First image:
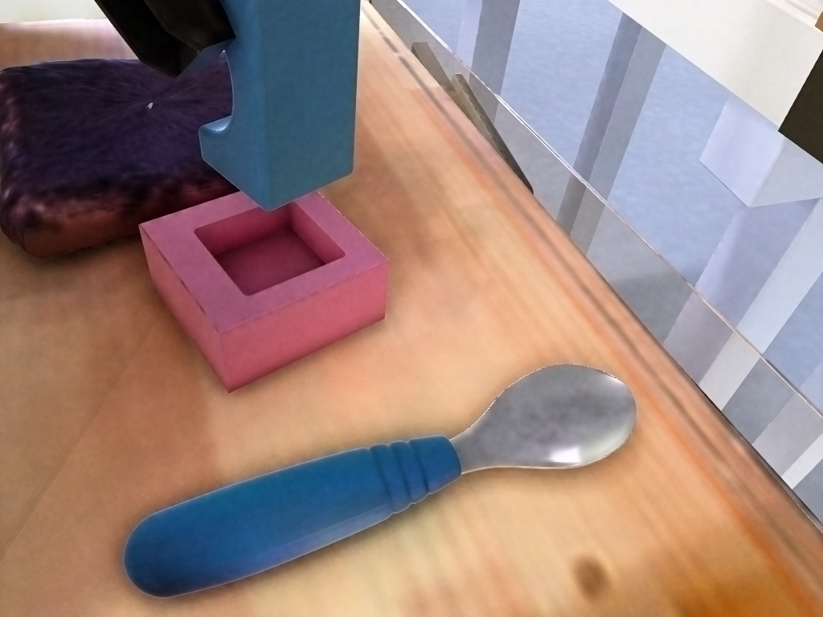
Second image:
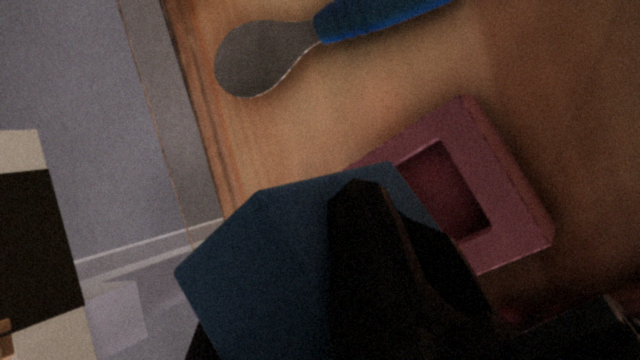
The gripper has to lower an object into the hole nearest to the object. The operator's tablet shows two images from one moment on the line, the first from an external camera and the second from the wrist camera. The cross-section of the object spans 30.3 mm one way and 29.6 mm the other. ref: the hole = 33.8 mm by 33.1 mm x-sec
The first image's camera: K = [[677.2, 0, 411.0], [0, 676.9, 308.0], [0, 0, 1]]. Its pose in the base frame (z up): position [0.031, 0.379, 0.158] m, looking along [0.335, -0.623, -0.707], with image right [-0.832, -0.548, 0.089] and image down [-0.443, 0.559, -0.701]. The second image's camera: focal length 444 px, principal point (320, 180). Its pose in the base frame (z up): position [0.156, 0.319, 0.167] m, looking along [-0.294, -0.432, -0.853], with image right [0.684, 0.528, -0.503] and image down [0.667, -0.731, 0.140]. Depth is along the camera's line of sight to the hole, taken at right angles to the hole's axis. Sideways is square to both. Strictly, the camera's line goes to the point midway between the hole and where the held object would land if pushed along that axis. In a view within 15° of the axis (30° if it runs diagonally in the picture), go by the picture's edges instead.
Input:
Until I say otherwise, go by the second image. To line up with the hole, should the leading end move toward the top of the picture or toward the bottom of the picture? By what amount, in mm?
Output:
up, 0.2 mm

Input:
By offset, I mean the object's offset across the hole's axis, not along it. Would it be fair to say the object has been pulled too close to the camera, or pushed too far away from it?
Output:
pushed

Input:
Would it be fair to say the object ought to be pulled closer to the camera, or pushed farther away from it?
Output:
pulled

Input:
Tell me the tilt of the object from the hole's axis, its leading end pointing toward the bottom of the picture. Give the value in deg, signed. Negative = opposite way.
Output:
+1

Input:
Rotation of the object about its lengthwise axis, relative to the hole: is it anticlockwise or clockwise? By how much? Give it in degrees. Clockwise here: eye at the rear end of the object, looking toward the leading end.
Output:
anticlockwise, 7°

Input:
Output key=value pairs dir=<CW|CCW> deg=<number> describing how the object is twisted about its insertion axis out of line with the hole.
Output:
dir=CCW deg=7
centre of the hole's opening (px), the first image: (269, 242)
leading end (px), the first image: (278, 167)
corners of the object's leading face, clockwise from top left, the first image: (200, 160), (288, 126), (355, 174), (267, 215)
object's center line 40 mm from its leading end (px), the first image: (271, 23)
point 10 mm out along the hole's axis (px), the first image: (267, 215)
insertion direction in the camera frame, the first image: [-0.09, 0.70, 0.71]
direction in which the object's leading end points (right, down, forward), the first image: [-0.10, 0.69, 0.72]
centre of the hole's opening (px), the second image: (422, 205)
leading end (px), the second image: (383, 229)
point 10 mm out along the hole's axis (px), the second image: (412, 211)
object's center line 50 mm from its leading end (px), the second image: (284, 286)
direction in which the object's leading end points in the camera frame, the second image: [0.51, -0.12, 0.85]
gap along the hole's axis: 24.3 mm
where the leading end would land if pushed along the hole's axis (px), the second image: (411, 212)
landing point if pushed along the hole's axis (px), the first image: (282, 236)

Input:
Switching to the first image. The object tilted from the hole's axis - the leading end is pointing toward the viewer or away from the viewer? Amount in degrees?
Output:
away, 1°

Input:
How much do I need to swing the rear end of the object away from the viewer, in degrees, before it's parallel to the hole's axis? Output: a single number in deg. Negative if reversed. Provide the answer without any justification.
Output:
+1

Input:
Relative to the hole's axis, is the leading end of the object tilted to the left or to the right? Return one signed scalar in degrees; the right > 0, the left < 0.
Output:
0
